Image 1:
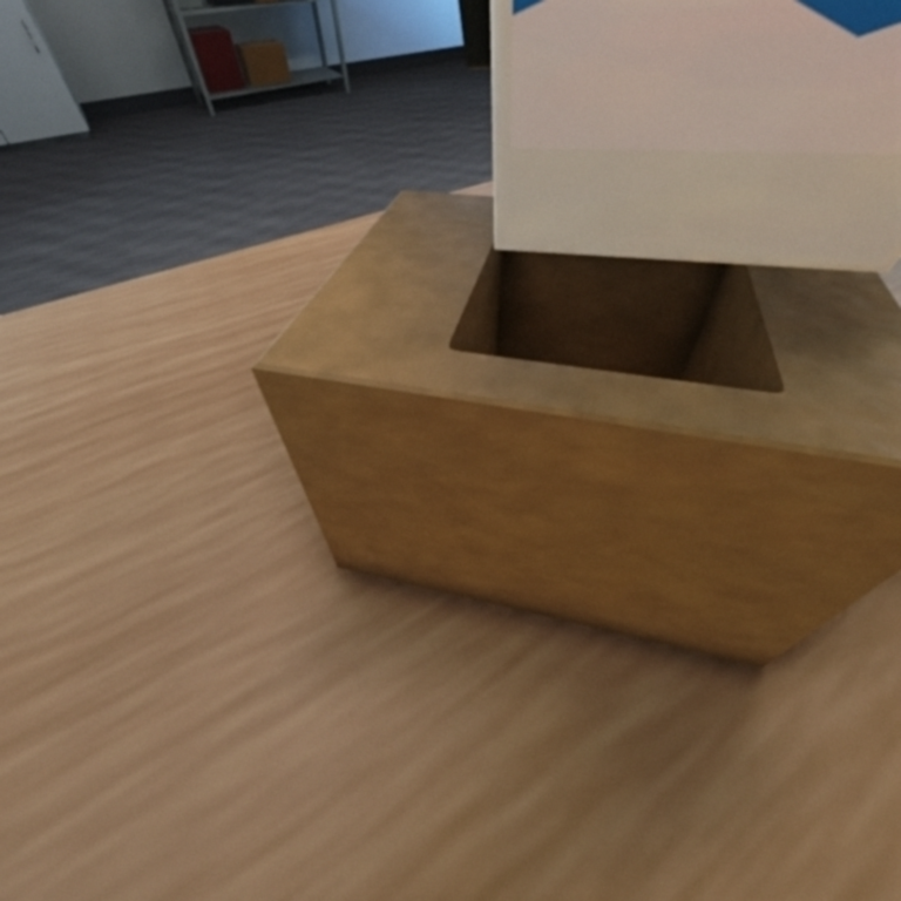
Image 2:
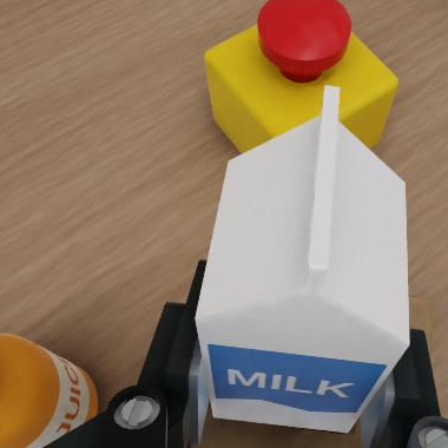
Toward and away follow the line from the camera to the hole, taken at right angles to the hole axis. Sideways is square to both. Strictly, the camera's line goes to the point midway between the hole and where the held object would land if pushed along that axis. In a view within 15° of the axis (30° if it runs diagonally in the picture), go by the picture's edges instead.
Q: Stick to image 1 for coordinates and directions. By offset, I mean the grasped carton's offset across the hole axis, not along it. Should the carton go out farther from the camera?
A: No

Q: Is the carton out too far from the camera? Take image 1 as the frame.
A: Yes

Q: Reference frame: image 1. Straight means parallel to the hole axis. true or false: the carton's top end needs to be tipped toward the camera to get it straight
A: false

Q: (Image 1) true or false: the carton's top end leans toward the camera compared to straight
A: true

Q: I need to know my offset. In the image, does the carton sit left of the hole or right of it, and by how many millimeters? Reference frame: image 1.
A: Right of it, 4 mm
